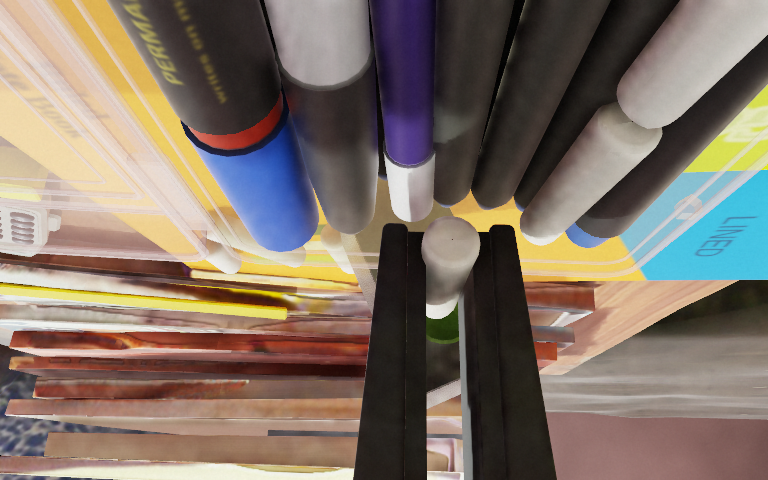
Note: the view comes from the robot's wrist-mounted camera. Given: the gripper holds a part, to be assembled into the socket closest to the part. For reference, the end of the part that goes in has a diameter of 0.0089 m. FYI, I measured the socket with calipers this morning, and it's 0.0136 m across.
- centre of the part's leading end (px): (435, 300)
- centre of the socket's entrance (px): (443, 309)
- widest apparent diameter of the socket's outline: 63 px
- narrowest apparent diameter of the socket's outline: 60 px
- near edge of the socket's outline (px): (434, 338)
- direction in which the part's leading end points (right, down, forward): [0.01, 0.35, 0.94]
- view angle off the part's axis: 16 degrees
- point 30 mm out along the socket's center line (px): (458, 266)

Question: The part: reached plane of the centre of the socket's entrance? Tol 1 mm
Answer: no
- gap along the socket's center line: 5 mm
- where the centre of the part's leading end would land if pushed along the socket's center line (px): (434, 307)
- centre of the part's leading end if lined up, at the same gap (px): (445, 302)
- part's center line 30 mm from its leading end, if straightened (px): (449, 253)

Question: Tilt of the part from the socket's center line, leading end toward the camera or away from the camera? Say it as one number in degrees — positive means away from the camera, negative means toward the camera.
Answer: 0

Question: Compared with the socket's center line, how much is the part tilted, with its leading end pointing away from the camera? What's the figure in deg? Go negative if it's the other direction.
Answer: 0
